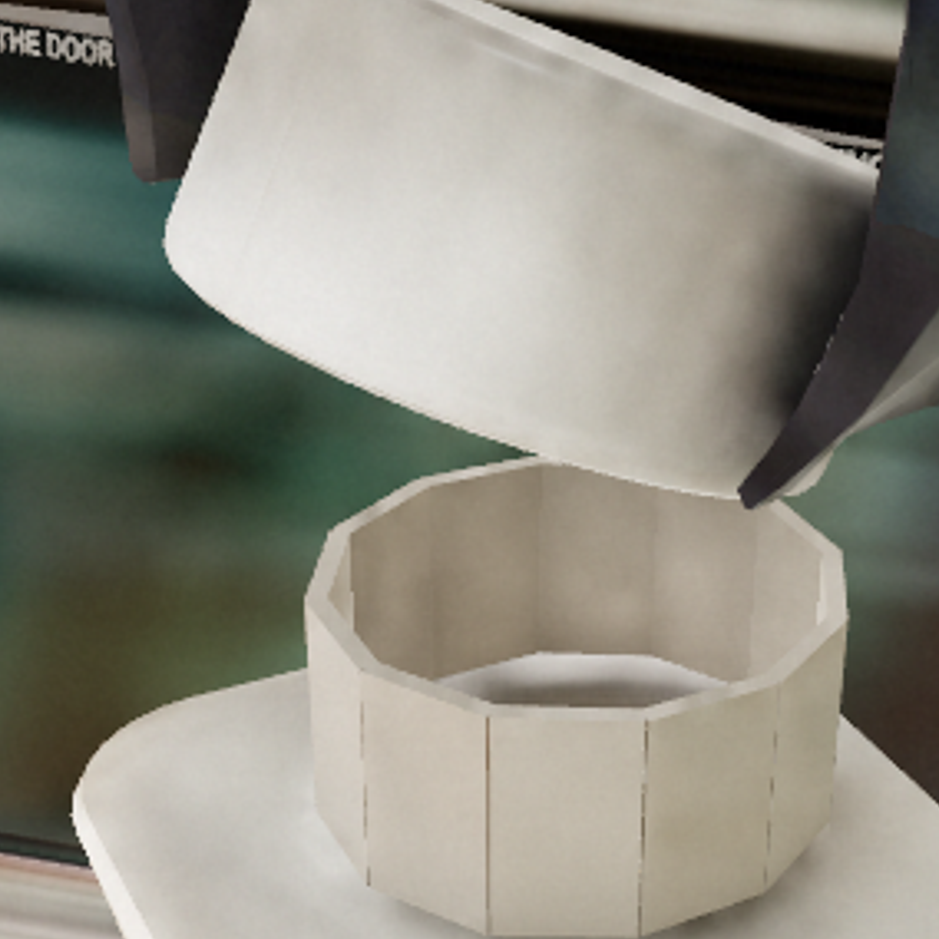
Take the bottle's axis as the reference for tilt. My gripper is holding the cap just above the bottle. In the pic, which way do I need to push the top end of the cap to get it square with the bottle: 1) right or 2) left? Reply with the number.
2
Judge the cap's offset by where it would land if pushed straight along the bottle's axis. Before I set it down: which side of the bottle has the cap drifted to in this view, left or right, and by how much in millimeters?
Left, 5.4 millimeters
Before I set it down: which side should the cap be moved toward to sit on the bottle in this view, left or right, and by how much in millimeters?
Right, 5.4 millimeters
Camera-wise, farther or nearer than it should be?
Nearer
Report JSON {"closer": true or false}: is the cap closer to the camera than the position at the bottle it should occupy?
{"closer": true}
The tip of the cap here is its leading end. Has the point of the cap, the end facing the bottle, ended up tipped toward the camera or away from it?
Toward the camera
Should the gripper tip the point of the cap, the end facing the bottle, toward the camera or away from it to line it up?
Away from it
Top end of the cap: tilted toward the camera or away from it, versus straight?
Away
